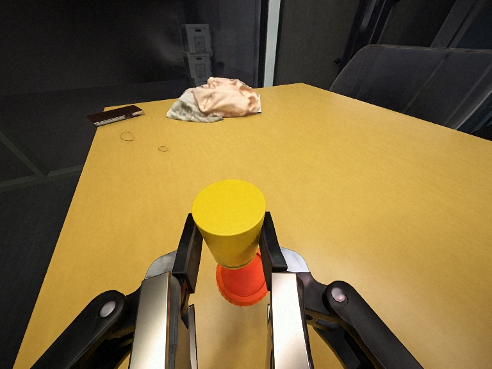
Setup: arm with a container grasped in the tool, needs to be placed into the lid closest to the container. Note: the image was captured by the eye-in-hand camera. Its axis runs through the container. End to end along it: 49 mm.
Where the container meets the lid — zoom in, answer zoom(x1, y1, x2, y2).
zoom(160, 190, 320, 350)
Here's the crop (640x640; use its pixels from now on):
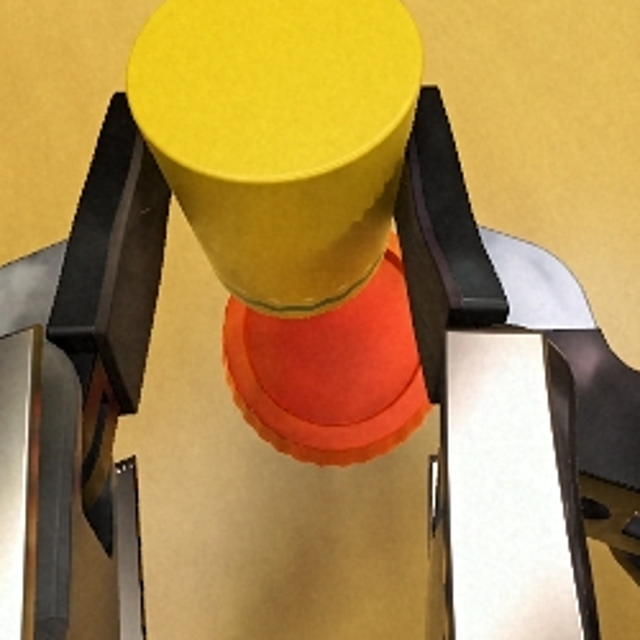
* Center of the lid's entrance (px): x=335, y=318
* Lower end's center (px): x=298, y=224
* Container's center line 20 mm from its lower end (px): x=290, y=165
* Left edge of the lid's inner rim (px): x=243, y=325
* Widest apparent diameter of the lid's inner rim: 192 px
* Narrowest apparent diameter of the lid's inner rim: 180 px
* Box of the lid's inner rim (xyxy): [245, 232, 426, 424]
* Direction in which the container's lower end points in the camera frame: [0.02, 0.74, 0.67]
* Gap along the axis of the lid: 30.9 mm
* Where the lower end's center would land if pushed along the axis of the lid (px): x=304, y=295
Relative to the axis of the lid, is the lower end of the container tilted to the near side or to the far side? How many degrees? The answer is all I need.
0°
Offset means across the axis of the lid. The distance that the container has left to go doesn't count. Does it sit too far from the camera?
Yes.
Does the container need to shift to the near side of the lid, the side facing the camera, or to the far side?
near
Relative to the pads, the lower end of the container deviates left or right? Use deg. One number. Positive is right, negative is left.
3
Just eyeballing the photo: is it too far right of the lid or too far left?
It's too far left.
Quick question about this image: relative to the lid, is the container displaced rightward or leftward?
It's displaced leftward.
